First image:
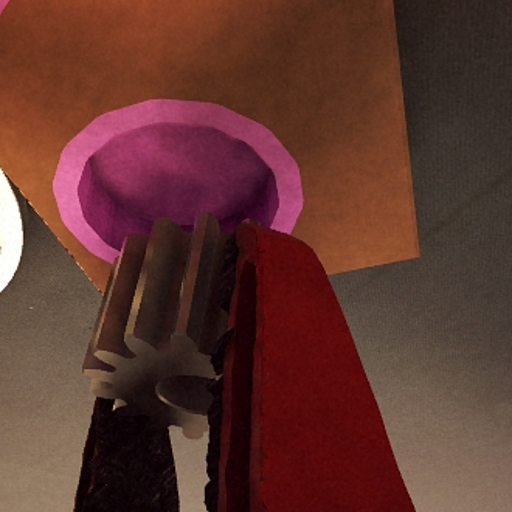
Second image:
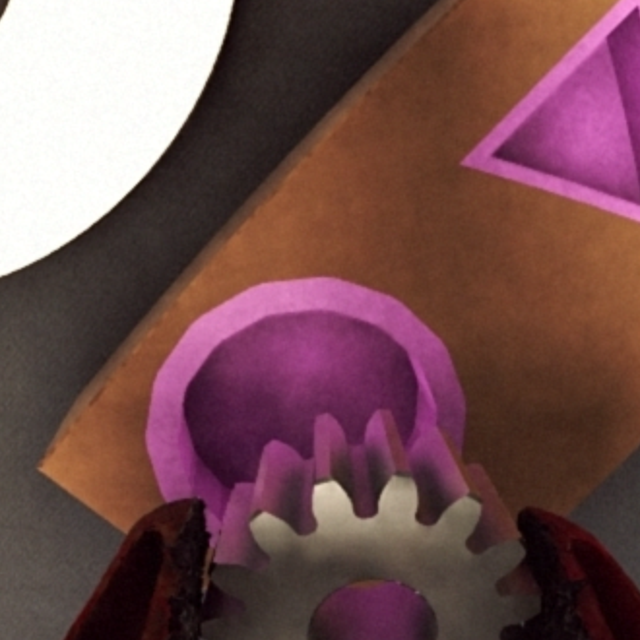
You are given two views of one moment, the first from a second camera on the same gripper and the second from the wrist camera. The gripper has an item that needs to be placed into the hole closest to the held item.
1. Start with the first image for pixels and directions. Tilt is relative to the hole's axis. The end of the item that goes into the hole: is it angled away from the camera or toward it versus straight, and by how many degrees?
Toward the camera, 2°

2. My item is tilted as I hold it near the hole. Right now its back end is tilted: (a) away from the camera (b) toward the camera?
a

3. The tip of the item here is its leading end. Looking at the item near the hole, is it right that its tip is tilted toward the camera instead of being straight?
Yes

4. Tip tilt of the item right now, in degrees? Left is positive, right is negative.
-7°

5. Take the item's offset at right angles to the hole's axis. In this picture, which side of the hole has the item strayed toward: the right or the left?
It has strayed toward the right.

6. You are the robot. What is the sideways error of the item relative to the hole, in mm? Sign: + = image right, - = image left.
+8.9 mm

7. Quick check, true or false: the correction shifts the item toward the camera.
False

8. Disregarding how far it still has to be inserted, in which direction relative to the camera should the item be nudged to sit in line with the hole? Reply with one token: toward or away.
away

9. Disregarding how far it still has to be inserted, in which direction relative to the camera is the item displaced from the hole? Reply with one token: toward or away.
toward
